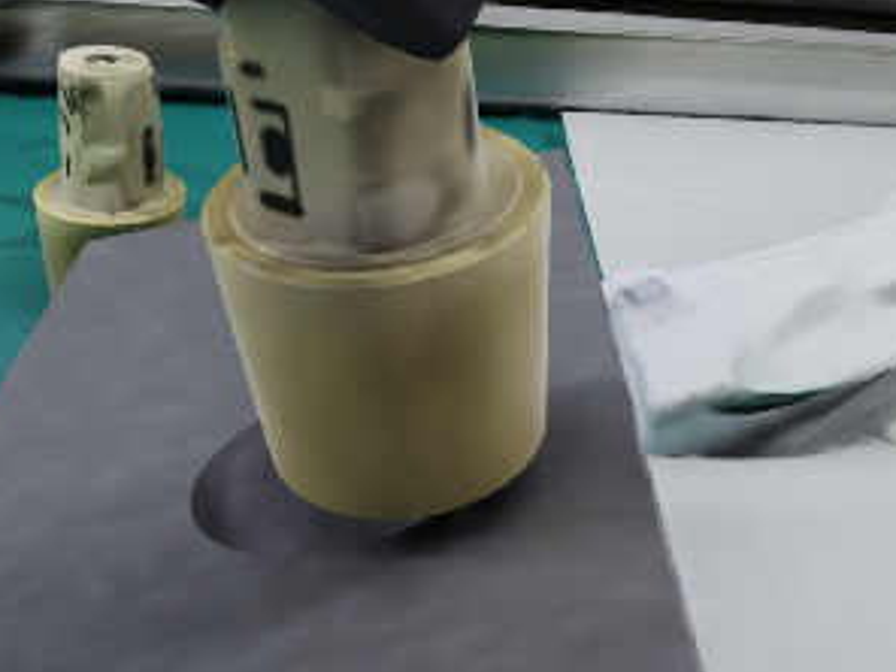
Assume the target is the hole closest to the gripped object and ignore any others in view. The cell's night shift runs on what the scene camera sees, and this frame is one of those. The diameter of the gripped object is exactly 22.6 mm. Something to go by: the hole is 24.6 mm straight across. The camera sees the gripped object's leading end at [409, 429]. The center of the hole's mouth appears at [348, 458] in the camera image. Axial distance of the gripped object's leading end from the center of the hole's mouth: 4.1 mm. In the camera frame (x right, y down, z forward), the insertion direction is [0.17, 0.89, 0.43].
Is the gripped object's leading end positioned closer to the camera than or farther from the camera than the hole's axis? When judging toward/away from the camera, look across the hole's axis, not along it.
Closer

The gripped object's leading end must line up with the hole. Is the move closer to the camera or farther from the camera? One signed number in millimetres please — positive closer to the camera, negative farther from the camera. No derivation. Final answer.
-6
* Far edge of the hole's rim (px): [332, 389]
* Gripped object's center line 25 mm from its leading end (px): [366, 112]
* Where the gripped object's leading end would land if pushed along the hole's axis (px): [422, 476]

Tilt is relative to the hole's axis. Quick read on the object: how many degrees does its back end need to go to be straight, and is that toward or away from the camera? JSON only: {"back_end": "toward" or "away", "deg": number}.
{"back_end": "away", "deg": 9.4}

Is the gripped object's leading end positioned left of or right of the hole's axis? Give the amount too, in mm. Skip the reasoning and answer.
Right, 5 mm

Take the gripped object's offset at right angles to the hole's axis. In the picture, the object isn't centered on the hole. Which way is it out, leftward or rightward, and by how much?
Rightward, 5 mm
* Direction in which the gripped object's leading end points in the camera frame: [0.03, 0.84, 0.55]

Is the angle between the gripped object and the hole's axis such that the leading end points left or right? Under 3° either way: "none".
Left
